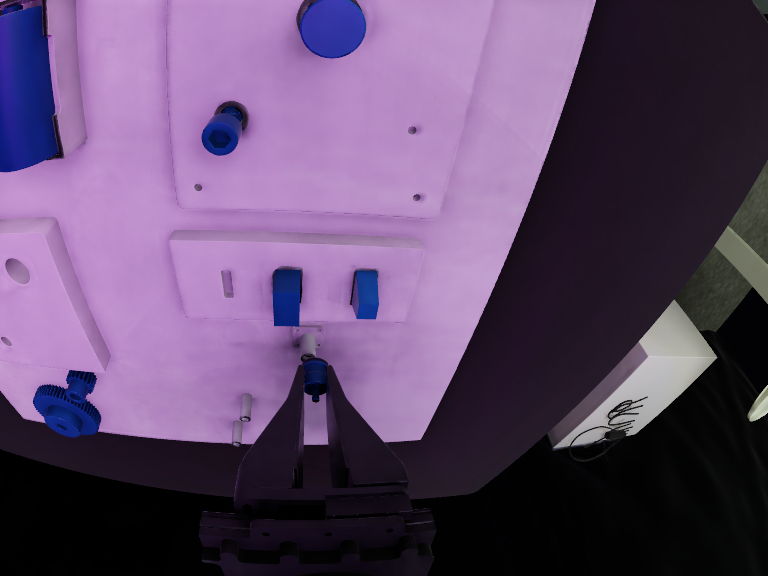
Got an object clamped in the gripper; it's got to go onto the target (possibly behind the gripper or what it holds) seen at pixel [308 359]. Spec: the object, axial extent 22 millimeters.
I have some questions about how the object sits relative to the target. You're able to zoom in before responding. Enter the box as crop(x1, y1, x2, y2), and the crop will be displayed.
crop(280, 290, 380, 390)
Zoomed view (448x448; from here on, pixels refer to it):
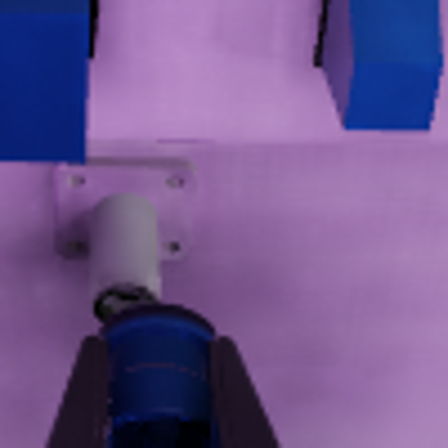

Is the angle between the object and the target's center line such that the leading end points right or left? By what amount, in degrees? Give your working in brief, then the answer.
Leading end at x=156, y=338
10 mm back along its center line: x=158, y=408
If it were straight, that would be at x=159, y=408
The difference has a component of 1.4 px left
At about 8.89 px/mm, that's 1.4 / 8.89 = 0.2 mm
Its rear end leans asin(0.2 / 10) = 1° that way, so its leading end points right
Final answer: 1° right

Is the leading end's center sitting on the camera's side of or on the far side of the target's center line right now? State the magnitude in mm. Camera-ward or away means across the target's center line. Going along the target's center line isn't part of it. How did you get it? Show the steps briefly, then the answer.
Leading end at x=156, y=338, target at x=126, y=309
Gap along the axis ≈ 8.4 mm
Pushed straight on, it lands at x=154, y=282
Its miss has a component of 26.5 px towards the camera
Scale that way ≈ 5.22 px/mm
Offset = 26.5 / 5.22 = 5.1 mm
Final answer: 5.1 mm to the camera's side

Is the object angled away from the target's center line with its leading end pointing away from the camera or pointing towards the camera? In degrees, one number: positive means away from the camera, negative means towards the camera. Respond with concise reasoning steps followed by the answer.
Leading end at x=156, y=338
10 mm back along its center line: x=158, y=408
If it were straight, that would be at x=159, y=408
The difference has a component of 0.0 px away from the camera
At about 5.1 px/mm, that's 0.0 / 5.1 = 0.0 mm
Its rear end leans asin(0.0 / 10) = 0° that way
Final answer: 0

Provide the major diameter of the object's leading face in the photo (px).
122

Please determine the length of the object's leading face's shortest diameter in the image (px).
74

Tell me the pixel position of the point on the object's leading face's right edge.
x=218, y=337

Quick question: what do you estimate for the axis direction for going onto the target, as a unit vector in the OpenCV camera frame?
[-0.14, -0.66, 0.74]

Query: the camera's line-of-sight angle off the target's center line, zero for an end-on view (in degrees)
52

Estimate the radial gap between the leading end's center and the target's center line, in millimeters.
6.2
